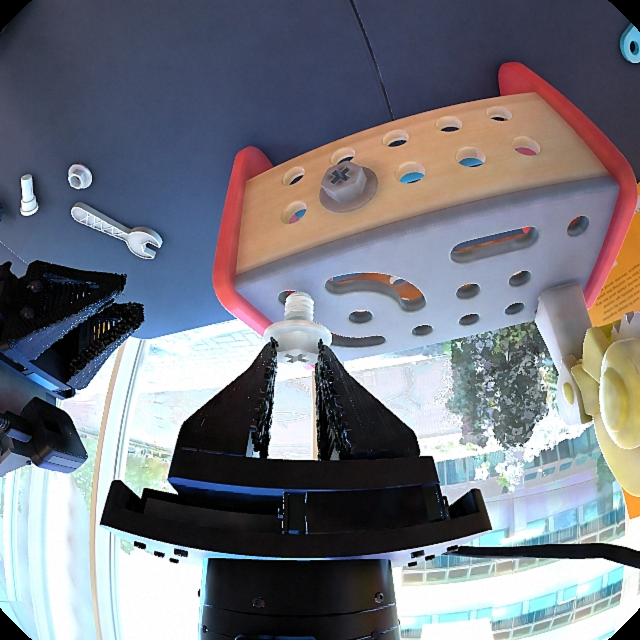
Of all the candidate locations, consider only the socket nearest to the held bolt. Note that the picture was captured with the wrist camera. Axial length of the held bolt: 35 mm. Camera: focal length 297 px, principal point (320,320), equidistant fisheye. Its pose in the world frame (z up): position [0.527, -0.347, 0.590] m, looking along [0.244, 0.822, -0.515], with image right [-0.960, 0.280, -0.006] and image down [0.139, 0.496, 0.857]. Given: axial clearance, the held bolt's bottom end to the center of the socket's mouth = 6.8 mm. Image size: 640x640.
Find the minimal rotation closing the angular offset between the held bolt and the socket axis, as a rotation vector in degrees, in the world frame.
[1, 0, 0]
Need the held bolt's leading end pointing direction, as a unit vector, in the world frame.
[0.00, -0.01, -1.00]
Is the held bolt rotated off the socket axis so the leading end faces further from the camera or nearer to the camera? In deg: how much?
nearer, 1°
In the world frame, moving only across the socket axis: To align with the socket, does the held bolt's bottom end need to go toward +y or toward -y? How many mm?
+y, 8.0 mm
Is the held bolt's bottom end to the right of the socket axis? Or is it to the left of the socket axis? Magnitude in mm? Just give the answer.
right, 4.3 mm
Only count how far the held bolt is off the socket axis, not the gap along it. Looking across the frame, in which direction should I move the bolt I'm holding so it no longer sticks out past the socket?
To the left.
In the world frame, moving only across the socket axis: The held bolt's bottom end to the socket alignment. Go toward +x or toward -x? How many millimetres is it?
+x, 8.0 mm
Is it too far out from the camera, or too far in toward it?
Too far in toward the camera, 10.5 mm.
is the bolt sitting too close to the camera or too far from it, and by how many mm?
too close to the camera, 10.5 mm
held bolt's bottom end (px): (298,298)
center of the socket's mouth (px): (291,298)
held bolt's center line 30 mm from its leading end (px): (296,349)
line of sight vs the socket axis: 55°
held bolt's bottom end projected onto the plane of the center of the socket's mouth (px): (299,288)
